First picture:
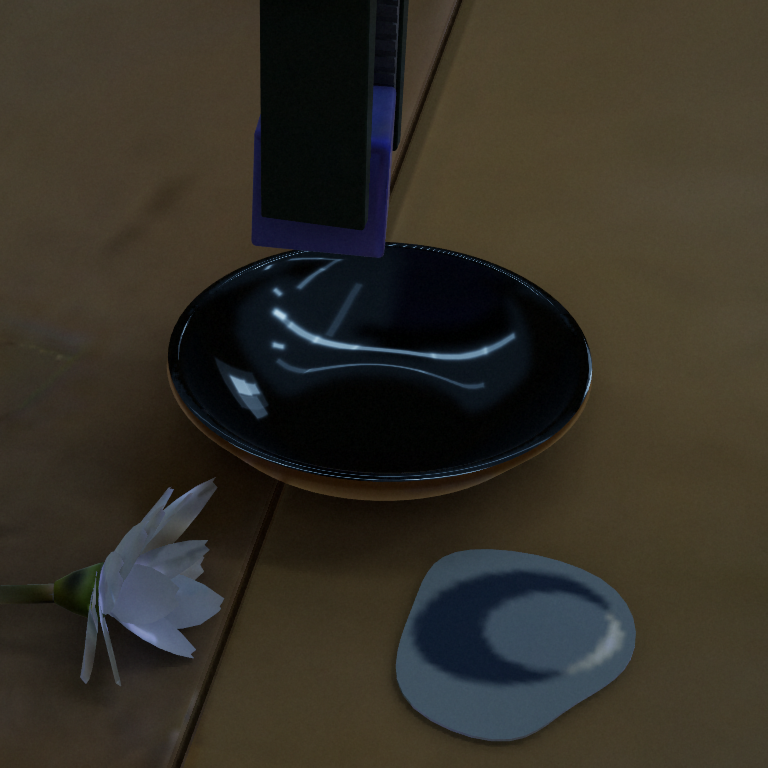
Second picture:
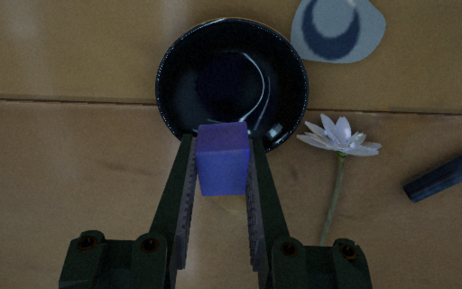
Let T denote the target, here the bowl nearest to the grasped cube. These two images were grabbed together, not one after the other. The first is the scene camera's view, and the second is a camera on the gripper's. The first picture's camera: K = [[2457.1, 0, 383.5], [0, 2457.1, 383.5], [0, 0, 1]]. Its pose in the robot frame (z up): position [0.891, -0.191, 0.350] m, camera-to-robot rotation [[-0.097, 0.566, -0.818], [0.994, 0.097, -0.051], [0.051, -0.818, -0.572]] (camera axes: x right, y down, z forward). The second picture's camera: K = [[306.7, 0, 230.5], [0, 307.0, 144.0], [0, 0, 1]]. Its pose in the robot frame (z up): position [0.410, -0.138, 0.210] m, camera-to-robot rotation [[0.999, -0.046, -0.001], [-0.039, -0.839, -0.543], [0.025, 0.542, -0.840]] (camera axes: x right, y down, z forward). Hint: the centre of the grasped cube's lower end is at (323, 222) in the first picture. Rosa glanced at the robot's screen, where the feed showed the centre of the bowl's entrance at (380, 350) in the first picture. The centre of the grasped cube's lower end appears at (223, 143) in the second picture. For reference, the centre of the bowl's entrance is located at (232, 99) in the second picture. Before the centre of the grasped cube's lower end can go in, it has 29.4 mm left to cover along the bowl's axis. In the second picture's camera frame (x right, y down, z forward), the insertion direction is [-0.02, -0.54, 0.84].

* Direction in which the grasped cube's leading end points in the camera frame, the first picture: [-0.05, 0.82, 0.56]
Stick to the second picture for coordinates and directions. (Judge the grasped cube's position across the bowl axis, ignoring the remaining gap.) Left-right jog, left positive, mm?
-6.6 mm
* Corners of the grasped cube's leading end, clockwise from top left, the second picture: (198, 122), (246, 120), (247, 163), (203, 164)
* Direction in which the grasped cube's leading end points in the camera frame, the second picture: [-0.01, -0.54, 0.84]
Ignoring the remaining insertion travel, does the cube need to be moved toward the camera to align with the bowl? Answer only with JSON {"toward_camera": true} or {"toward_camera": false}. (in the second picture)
{"toward_camera": true}
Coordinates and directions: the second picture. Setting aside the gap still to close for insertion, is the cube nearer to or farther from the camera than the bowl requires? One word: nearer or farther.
farther
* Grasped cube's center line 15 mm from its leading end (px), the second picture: (223, 158)
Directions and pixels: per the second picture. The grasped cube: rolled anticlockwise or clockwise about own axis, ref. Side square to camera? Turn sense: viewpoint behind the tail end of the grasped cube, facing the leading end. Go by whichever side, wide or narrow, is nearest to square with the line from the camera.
Anticlockwise
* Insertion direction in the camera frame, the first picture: [-0.05, 0.82, 0.57]
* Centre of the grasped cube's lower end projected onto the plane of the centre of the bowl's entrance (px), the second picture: (223, 120)
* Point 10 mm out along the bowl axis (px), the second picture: (233, 105)
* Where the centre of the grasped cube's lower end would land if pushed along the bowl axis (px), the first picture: (319, 328)
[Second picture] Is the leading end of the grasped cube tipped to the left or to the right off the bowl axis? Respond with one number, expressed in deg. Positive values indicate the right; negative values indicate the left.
0.6
